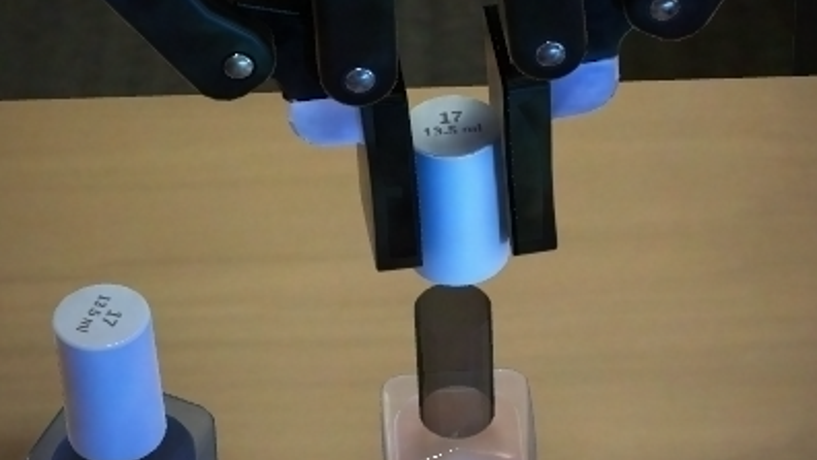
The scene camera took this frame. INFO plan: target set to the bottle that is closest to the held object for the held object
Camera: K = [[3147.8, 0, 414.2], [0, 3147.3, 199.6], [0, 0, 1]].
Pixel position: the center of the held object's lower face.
(458, 252)

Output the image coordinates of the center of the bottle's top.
(452, 307)

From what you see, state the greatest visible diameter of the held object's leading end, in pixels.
102 px

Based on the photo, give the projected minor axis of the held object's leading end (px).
67 px

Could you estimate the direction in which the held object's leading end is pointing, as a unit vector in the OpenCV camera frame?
[0.05, 0.76, 0.65]

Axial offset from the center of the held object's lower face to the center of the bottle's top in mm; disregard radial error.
9.0 mm

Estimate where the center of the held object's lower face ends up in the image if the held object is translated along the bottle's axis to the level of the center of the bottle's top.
(459, 291)

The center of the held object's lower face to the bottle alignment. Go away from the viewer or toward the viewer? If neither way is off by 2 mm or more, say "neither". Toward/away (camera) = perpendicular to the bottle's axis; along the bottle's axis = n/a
toward

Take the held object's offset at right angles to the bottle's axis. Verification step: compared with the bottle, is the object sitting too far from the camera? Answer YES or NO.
YES
